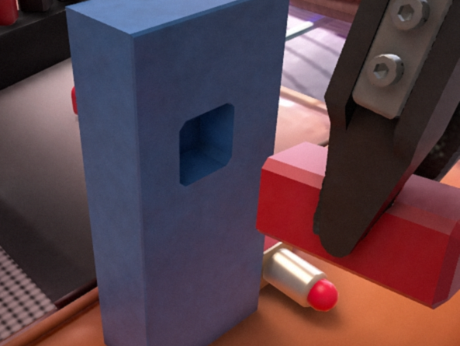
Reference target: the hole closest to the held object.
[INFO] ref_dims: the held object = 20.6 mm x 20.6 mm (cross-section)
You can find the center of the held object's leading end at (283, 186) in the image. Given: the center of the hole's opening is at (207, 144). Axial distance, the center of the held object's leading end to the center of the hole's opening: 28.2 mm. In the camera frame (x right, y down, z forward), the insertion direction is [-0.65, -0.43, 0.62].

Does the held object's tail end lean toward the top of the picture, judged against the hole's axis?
Yes
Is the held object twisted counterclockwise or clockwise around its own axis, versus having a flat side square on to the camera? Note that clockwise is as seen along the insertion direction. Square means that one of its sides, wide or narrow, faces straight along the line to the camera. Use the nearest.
Counterclockwise
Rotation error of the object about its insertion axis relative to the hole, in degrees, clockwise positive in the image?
+8
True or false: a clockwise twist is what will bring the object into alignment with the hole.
False
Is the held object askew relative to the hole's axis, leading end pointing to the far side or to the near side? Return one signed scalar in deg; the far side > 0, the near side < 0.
0
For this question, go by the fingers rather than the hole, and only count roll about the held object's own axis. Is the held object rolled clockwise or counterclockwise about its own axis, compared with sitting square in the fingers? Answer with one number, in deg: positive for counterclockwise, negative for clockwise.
7
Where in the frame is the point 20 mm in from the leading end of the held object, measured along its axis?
(354, 213)
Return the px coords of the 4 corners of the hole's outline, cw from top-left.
(179, 124), (235, 99), (231, 162), (179, 189)
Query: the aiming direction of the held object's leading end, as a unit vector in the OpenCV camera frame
[-0.70, -0.32, 0.63]
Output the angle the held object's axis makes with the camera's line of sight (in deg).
61
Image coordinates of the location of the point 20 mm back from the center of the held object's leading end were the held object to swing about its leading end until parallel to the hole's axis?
(349, 223)
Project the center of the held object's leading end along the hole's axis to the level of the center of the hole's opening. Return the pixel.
(206, 145)
